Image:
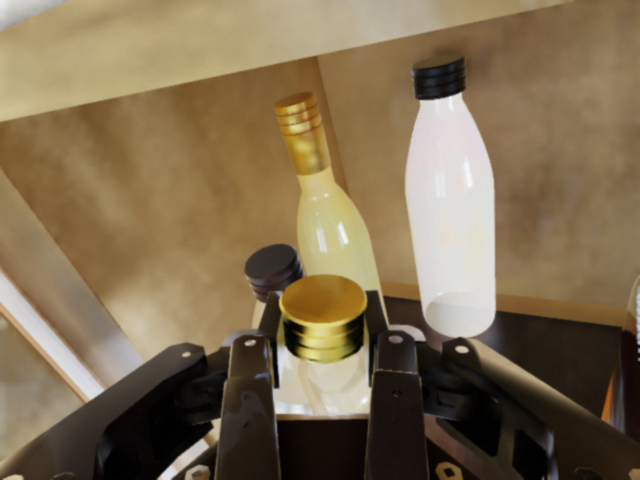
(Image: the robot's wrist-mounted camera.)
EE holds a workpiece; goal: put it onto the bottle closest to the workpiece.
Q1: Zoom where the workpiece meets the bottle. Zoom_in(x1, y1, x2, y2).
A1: zoom_in(240, 280, 400, 440)
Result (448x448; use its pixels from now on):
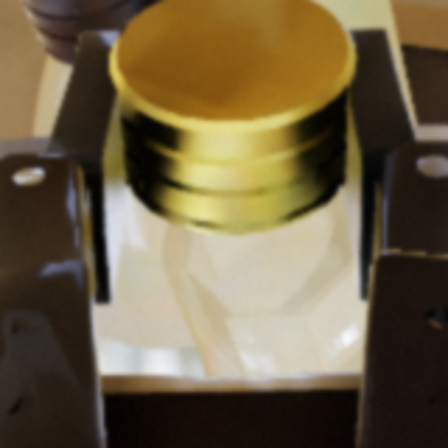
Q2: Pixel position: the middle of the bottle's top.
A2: [270, 229]
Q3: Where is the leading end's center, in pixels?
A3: [236, 149]
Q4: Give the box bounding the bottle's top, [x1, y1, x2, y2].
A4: [162, 144, 382, 330]
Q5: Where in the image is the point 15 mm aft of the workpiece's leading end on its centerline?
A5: [233, 66]
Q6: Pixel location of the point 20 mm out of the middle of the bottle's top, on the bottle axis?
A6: [236, 131]
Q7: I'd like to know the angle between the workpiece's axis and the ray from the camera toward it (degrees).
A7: 49°
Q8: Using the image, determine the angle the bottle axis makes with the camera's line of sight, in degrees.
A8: 41°
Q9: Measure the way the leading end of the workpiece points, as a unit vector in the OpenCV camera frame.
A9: [0.04, 0.89, 0.46]
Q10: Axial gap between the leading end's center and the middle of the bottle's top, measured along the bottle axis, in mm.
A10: 7.1 mm
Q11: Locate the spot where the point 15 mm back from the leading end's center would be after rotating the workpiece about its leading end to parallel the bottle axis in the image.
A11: [211, 75]
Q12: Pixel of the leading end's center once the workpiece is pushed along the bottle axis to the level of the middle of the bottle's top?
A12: [248, 181]
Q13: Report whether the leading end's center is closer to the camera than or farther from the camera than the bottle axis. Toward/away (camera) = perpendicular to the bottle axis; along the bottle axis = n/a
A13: farther
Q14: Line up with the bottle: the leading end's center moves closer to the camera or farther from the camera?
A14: closer
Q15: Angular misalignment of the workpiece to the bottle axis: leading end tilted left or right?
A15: left
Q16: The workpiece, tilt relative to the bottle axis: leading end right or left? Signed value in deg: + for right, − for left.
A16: -13
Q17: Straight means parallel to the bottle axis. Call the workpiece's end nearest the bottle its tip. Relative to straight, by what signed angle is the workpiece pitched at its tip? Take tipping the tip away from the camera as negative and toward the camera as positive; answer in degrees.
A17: +2°
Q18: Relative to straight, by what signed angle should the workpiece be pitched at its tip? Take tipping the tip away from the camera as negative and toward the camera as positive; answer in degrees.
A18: -2°
